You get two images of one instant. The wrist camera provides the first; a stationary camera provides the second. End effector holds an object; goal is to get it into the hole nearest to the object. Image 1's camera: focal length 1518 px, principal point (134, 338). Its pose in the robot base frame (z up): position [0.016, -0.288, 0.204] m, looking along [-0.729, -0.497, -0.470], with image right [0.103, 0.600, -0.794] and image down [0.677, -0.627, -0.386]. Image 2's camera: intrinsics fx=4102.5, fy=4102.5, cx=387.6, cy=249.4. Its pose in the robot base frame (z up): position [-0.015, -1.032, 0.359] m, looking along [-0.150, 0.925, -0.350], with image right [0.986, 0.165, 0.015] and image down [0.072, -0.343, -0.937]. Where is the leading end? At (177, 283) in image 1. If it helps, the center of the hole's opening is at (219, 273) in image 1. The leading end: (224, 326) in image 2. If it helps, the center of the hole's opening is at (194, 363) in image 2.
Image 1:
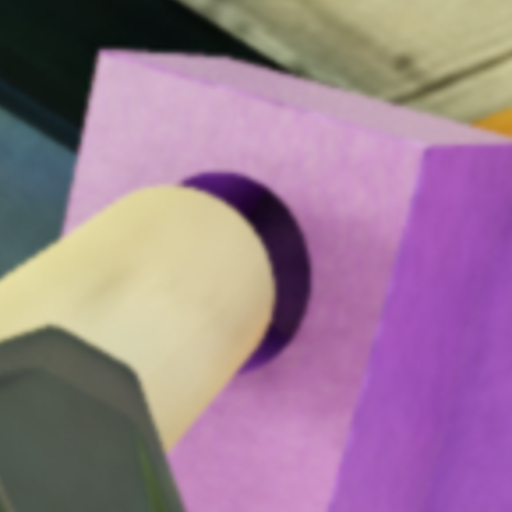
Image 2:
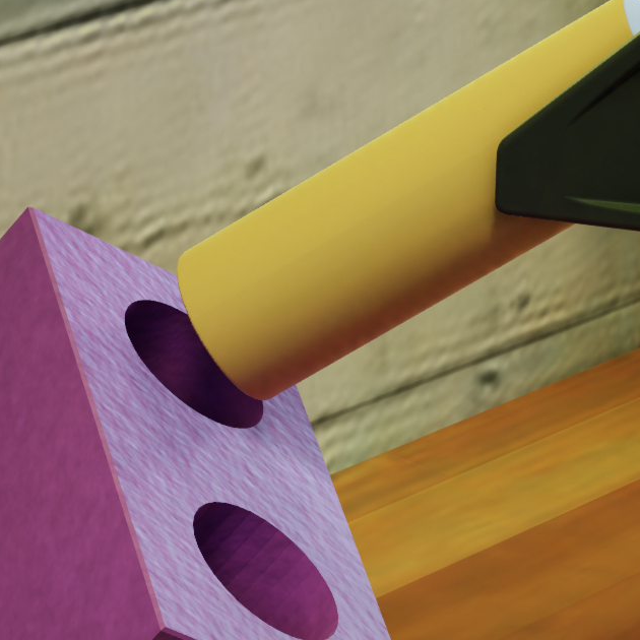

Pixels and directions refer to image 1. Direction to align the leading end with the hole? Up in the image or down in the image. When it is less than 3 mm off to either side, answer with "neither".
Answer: neither
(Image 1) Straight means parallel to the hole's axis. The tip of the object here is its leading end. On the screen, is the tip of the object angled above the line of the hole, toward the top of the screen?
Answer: Yes
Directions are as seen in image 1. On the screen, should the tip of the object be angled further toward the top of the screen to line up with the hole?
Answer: No
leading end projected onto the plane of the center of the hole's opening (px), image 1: (211, 277)
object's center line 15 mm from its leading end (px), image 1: (141, 315)
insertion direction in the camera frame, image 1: [0.56, -0.12, 0.82]
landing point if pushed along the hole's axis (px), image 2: (190, 365)
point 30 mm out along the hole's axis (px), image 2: (301, 244)
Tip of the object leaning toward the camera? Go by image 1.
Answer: No
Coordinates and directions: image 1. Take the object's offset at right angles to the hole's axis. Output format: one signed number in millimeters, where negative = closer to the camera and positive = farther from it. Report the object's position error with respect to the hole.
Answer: 2
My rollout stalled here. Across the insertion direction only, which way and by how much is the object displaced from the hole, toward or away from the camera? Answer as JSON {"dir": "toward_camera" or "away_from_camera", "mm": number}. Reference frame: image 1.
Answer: {"dir": "away_from_camera", "mm": 2}
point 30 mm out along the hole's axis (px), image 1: (104, 293)
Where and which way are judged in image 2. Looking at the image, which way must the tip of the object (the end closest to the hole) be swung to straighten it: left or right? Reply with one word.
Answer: right
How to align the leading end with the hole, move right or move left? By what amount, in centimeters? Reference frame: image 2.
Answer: 0.0 cm
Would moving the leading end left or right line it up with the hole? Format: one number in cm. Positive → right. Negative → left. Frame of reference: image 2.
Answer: 0.0
